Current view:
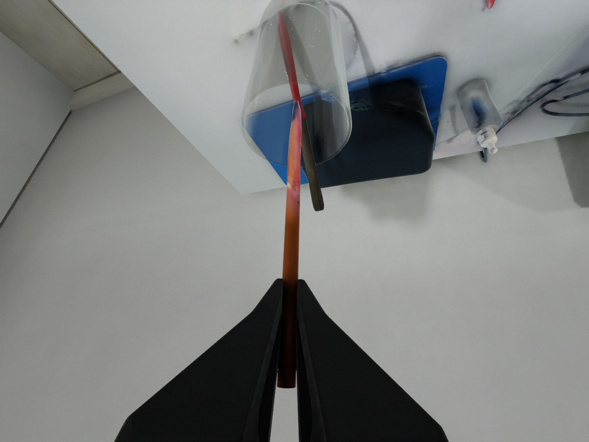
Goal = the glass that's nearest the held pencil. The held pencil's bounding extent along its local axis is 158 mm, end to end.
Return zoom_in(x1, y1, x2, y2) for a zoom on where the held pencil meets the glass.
zoom_in(150, 0, 440, 290)
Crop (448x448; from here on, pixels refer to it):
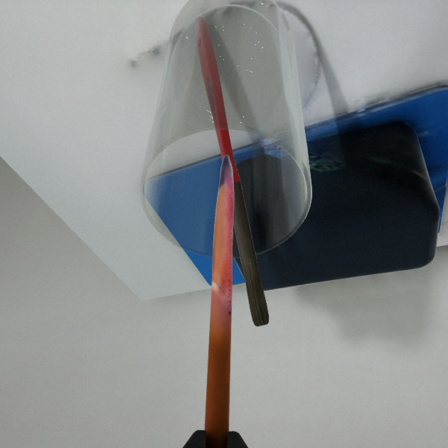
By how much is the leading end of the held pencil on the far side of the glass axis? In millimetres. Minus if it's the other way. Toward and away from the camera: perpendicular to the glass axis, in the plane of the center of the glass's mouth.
-28
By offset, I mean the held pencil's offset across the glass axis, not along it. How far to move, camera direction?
28 mm away from the camera.
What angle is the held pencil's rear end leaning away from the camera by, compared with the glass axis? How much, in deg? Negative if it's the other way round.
+2
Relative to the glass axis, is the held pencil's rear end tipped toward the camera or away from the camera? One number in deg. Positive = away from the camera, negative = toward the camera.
+2
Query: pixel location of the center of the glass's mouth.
(225, 205)
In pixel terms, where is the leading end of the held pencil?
(226, 156)
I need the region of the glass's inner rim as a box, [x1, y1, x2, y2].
[144, 130, 305, 256]
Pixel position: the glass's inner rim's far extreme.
(223, 256)
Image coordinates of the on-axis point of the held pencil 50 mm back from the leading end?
(222, 251)
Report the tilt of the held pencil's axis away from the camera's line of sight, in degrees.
39 deg
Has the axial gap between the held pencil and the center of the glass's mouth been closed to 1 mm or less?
yes
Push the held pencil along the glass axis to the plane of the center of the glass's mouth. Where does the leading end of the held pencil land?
(226, 155)
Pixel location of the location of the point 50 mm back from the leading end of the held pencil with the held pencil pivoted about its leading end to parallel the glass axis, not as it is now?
(223, 248)
